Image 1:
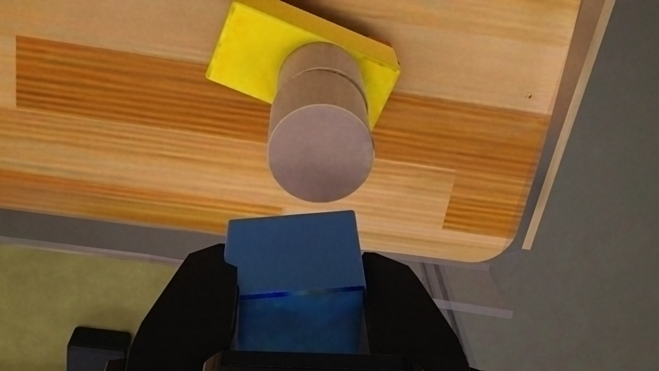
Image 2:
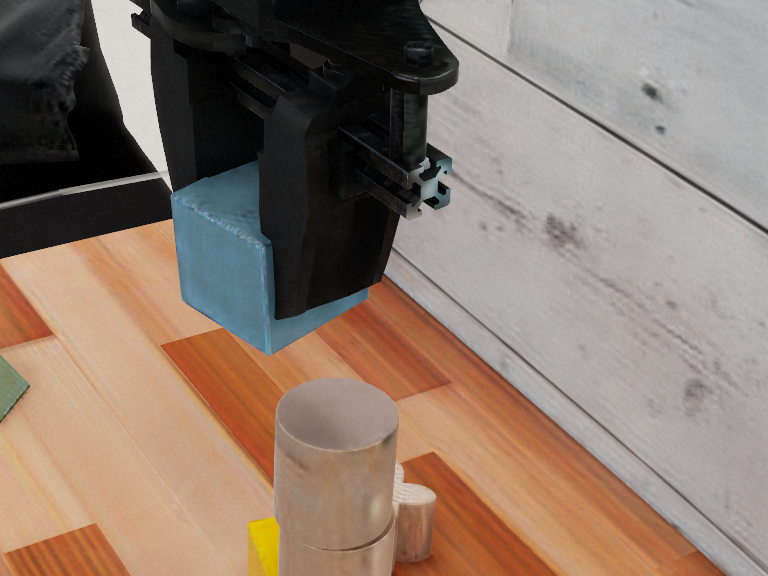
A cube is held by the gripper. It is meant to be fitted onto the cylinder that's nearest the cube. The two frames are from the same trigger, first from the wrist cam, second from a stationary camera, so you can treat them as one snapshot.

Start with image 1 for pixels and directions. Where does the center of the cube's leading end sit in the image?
(296, 266)
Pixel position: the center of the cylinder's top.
(320, 155)
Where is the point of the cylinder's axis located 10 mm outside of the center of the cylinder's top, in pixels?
(321, 171)
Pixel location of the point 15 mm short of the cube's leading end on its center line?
(296, 307)
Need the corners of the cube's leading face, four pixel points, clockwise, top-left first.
(227, 217), (354, 208), (360, 311), (243, 320)
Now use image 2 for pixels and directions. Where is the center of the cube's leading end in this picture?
(275, 300)
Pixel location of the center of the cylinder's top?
(337, 412)
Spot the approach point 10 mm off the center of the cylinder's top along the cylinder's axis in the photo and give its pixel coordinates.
(339, 377)
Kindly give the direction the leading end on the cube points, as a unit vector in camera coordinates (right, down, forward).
[0.00, 0.81, 0.58]
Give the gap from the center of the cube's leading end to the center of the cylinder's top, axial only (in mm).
33.2
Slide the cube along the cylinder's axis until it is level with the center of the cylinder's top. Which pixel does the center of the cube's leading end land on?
(272, 420)
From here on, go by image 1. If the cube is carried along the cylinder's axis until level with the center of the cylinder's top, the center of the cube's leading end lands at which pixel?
(297, 203)
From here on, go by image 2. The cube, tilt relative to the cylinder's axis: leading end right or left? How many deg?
3° right
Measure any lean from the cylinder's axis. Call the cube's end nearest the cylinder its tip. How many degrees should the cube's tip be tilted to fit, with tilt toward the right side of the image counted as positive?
-3°
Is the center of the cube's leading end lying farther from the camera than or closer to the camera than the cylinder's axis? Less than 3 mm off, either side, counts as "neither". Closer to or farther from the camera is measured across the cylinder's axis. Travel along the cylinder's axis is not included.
Closer
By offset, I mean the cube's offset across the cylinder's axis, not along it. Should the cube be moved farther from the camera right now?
Yes
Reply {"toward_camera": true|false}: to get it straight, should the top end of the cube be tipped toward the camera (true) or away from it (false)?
{"toward_camera": false}
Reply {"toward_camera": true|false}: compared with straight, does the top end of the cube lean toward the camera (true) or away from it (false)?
{"toward_camera": true}
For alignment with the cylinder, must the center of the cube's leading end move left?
No
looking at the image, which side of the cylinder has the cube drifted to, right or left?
left
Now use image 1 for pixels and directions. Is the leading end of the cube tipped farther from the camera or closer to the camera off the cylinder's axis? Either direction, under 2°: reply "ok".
Closer
